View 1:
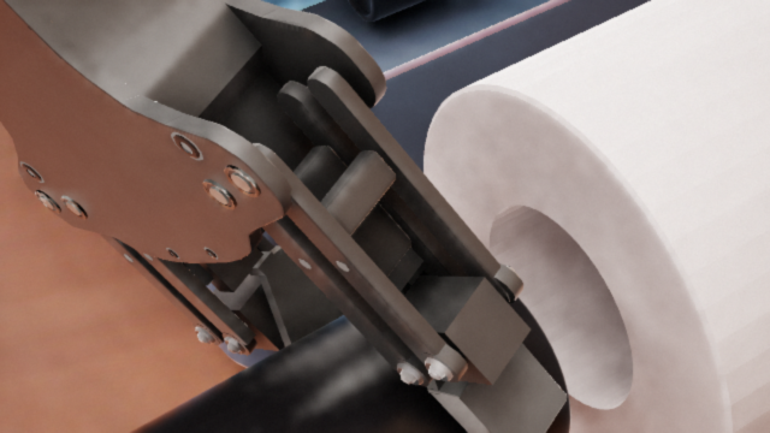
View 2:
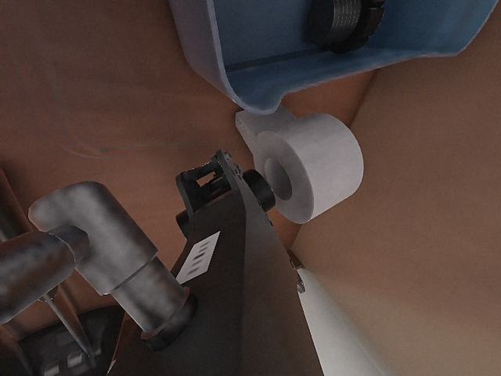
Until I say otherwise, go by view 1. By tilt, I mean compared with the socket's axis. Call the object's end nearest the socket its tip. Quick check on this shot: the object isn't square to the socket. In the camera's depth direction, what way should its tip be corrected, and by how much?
Toward the camera, 7°
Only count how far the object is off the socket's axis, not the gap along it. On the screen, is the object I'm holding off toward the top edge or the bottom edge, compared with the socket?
bottom
